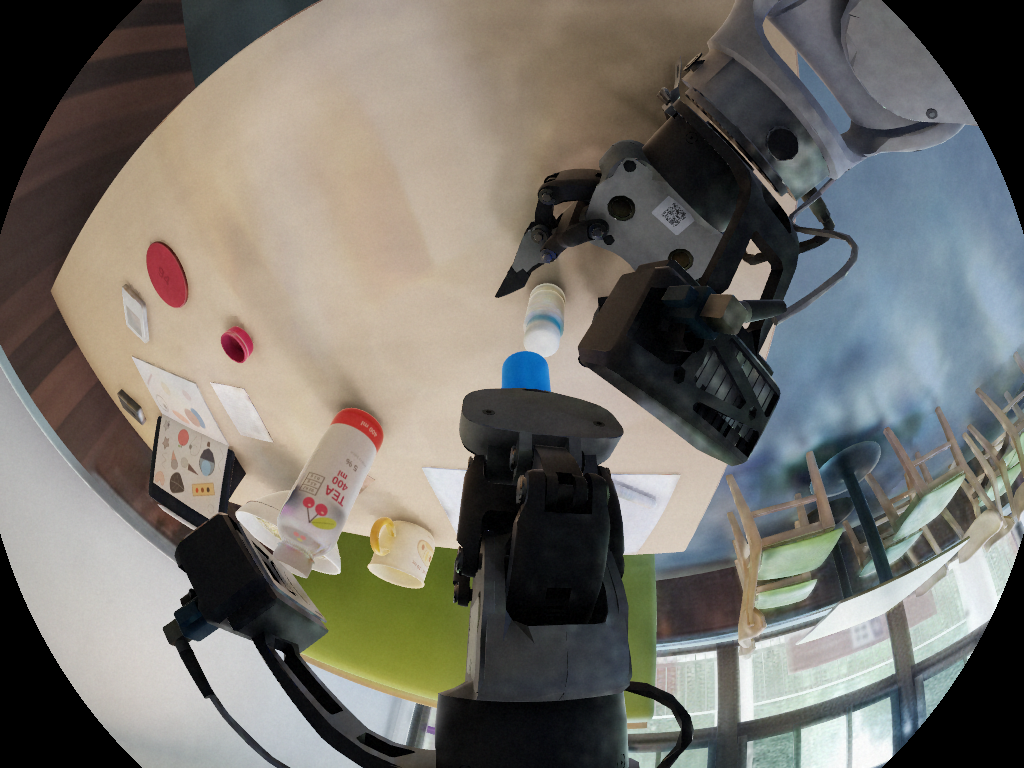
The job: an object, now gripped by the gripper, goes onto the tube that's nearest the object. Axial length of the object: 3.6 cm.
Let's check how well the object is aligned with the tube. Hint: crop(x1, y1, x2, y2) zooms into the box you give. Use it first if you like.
crop(460, 270, 590, 400)
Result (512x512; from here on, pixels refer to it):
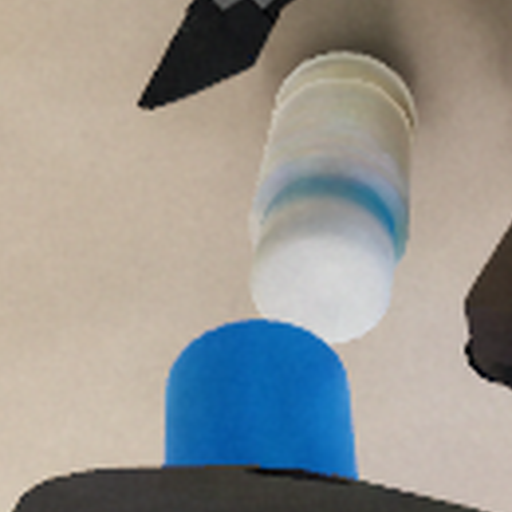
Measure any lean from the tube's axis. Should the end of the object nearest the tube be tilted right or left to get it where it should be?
right
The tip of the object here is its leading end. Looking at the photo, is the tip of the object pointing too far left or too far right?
It's pointing too far left.
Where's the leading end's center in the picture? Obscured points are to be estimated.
(257, 391)
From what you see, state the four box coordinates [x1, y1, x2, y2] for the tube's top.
[248, 229, 391, 347]
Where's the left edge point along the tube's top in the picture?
(248, 277)
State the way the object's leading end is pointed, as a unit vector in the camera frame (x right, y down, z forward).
[0.00, -0.67, 0.74]
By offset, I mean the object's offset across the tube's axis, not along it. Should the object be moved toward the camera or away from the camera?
away from the camera
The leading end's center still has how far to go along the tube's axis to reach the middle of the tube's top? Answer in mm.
32 mm
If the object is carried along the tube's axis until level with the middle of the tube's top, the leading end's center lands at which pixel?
(281, 263)
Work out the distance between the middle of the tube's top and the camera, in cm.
22.2 cm
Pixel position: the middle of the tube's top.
(319, 289)
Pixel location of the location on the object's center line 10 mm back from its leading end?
(259, 441)
